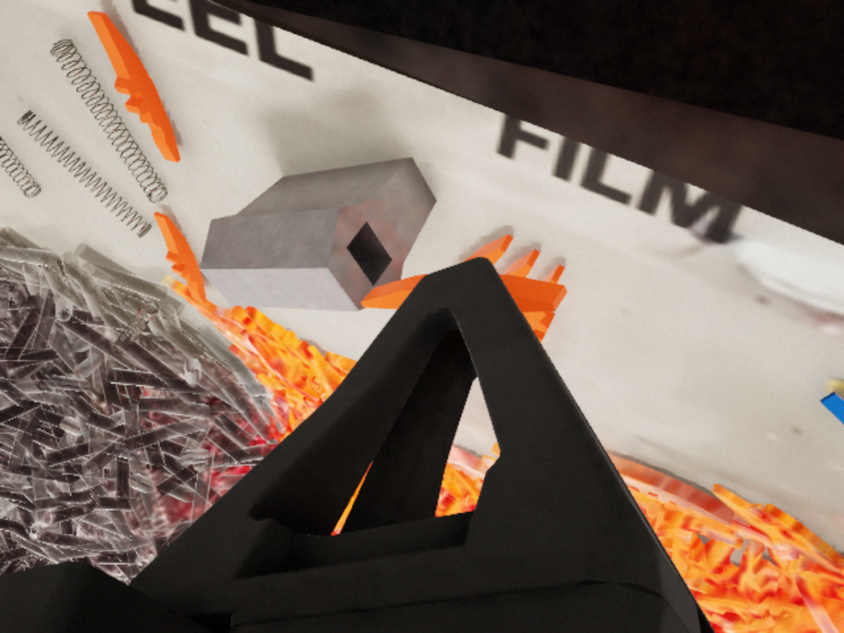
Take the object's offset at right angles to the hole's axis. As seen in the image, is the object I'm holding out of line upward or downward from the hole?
downward

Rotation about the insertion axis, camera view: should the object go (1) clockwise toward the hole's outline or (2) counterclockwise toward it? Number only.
2

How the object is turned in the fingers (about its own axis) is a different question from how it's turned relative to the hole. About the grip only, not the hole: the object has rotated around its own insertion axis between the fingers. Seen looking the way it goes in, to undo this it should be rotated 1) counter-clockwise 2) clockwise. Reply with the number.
1

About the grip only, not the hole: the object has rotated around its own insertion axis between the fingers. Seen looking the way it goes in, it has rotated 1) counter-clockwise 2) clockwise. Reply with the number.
2

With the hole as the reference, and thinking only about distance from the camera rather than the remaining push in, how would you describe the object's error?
Closer to the camera than the target

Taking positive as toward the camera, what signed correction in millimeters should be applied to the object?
-6.2 mm

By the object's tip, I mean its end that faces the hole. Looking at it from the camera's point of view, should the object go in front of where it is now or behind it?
behind
